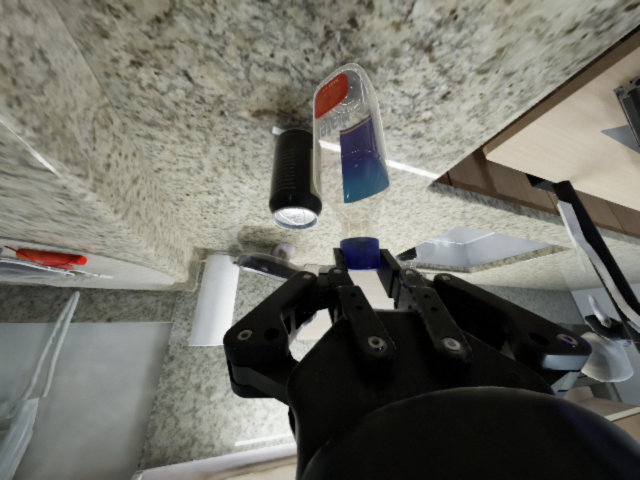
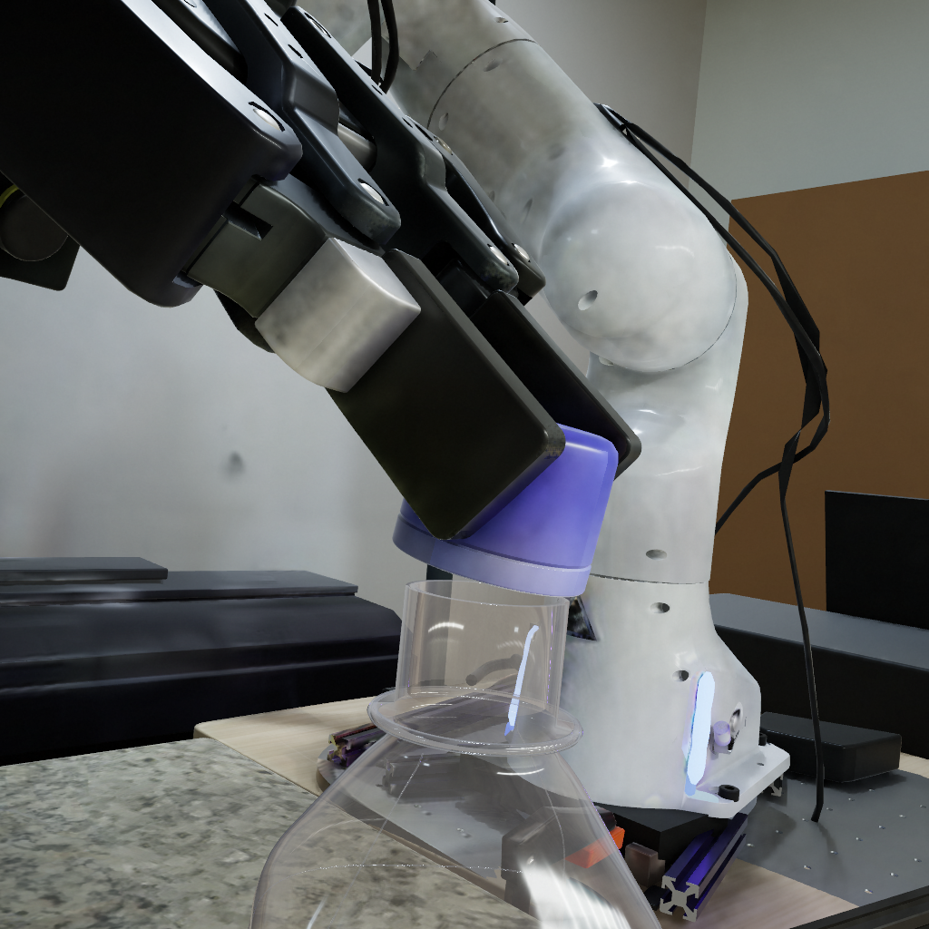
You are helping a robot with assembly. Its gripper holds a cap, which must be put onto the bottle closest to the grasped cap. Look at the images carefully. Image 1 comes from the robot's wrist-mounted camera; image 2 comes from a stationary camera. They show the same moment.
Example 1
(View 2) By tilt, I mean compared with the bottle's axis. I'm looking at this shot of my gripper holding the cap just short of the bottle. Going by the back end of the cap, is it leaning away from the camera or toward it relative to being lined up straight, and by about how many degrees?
Toward the camera, 5°
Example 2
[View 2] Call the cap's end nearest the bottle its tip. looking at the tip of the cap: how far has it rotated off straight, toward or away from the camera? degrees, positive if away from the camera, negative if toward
+5°
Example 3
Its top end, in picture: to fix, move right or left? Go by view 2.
left
